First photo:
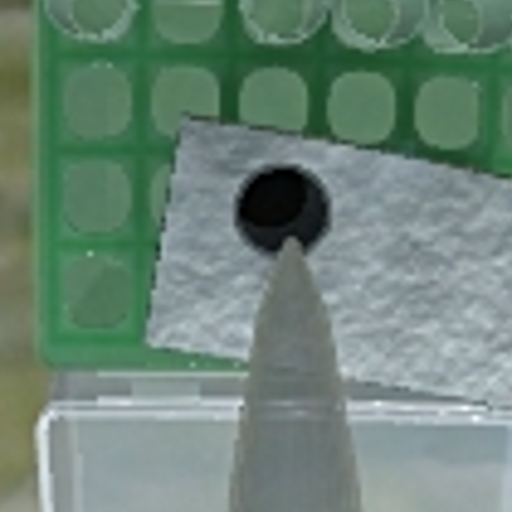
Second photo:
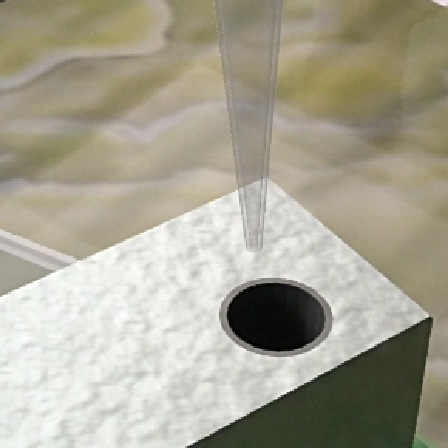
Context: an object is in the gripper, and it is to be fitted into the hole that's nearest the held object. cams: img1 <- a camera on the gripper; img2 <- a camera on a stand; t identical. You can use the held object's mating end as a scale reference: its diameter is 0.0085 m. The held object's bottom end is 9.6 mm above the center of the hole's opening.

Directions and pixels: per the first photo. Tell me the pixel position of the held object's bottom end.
(291, 244)
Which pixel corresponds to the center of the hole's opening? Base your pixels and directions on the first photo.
(282, 211)
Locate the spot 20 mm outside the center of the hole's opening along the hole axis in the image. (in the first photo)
(291, 223)
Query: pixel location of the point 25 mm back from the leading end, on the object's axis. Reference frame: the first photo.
(292, 295)
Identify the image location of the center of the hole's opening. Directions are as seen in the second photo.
(276, 316)
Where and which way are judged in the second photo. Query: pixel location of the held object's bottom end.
(253, 248)
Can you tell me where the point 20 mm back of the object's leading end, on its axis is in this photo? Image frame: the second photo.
(250, 107)
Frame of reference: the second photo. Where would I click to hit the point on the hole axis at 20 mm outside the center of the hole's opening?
(285, 195)
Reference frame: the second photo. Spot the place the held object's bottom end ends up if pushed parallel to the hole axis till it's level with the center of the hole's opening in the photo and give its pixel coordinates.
(250, 303)
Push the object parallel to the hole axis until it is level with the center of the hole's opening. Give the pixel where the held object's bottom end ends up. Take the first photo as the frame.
(287, 237)
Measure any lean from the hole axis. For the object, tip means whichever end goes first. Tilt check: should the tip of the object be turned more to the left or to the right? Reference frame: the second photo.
left
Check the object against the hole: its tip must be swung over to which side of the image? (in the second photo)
Left
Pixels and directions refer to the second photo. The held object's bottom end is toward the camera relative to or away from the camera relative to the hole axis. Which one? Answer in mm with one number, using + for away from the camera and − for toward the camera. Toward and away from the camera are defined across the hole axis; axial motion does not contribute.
1.9
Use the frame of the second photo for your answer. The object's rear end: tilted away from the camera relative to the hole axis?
yes
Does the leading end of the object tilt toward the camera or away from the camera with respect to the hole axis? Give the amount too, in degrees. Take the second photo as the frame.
7.8 deg toward
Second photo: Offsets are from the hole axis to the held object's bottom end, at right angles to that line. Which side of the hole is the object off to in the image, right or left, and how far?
Left, 3.4 mm
